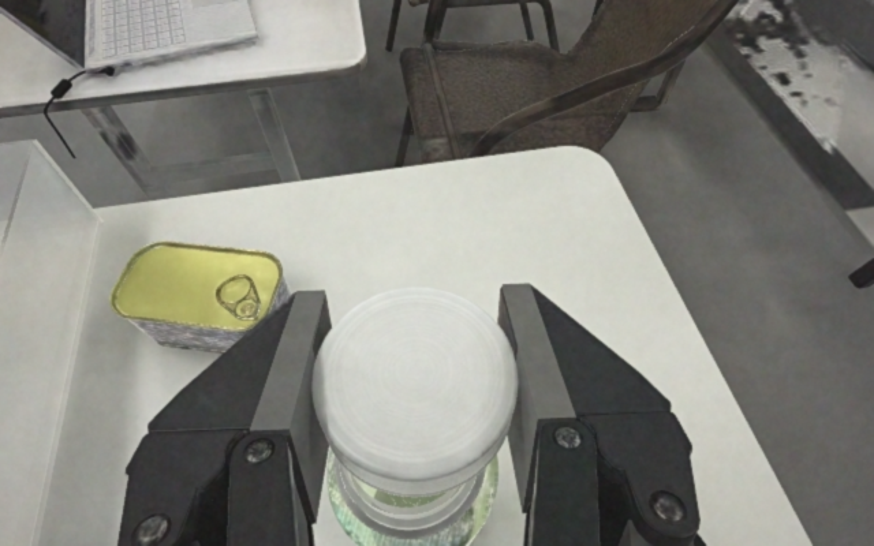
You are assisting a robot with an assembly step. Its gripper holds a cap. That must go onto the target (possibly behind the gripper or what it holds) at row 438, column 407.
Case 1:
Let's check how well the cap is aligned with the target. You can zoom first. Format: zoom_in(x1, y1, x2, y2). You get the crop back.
zoom_in(240, 176, 610, 546)
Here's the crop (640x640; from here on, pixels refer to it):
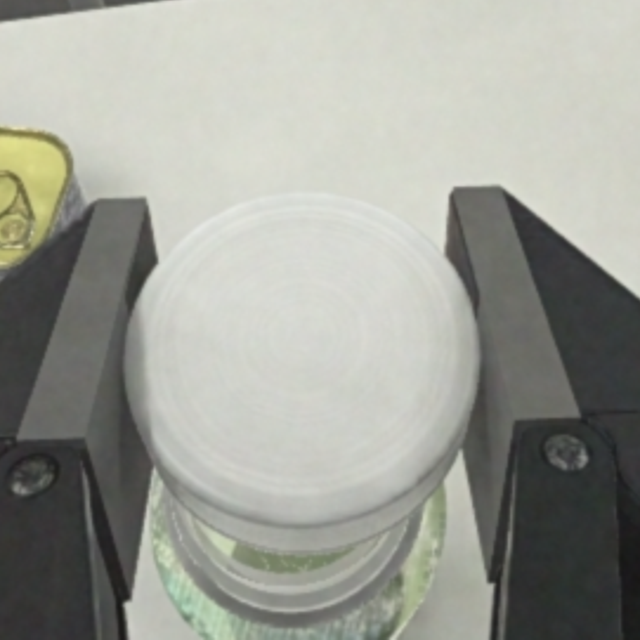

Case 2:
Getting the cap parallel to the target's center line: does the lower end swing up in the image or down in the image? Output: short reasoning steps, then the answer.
Lower end at [305, 376]
10 mm back along its center line: [303, 342]
If it were straight, that would be at [302, 347]
The difference has a component of 5.1 px up in the image
At about 8.79 px/mm, that's 5.1 / 8.79 = 0.6 mm
Its top leans asin(0.6 / 10) = 3° that way, so its lower end points down in the image
=> up

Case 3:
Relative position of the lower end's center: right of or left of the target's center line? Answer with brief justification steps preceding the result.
Lower end at [305, 376], target at [289, 454]
Gap along the axis ≈ 28.5 mm
Pushed straight on, it lands at [311, 439]
Its miss has a component of 21.2 px right
Scale that way ≈ 6.79 px/mm
Offset = 21.2 / 6.79 = 3.1 mm
=> right

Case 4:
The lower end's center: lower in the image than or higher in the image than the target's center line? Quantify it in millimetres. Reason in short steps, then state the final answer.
Lower end at [305, 376], target at [289, 454]
Gap along the axis ≈ 28.5 mm
Pushed straight on, it lands at [311, 439]
Its miss has a component of 15.3 px up in the image
Scale that way ≈ 6.95 px/mm
Offset = 15.3 / 6.95 = 2.2 mm
=> higher, 2.2 mm

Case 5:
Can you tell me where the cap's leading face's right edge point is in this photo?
[470, 377]

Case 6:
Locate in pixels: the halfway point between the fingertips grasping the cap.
[304, 269]

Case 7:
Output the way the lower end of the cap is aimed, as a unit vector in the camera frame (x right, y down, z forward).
[-0.01, 0.58, 0.81]

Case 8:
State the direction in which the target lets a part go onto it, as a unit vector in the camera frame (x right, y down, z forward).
[0.00, 0.54, 0.84]
